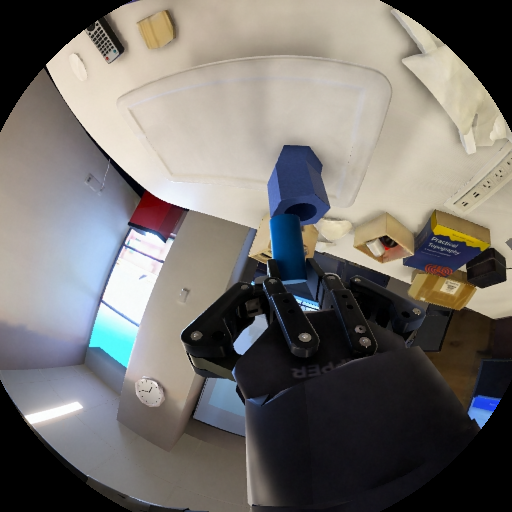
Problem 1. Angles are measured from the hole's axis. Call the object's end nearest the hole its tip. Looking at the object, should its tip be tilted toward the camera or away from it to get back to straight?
away
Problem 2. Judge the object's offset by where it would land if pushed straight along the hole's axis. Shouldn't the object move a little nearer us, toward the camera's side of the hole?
No
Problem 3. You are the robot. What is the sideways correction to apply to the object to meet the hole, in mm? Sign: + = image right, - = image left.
+17.0 mm
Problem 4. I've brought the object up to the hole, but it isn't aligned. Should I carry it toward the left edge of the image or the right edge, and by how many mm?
The right edge, 17.0 mm
